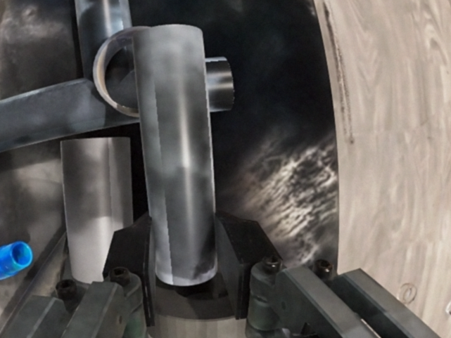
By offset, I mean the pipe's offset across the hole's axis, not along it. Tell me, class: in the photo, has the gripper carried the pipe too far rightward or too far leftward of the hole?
It has carried it too far leftward.
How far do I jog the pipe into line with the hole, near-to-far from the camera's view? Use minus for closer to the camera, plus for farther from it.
-2 mm
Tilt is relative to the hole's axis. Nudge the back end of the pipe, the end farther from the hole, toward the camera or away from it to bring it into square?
Away from it
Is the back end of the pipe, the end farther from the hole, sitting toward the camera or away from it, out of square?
Toward the camera
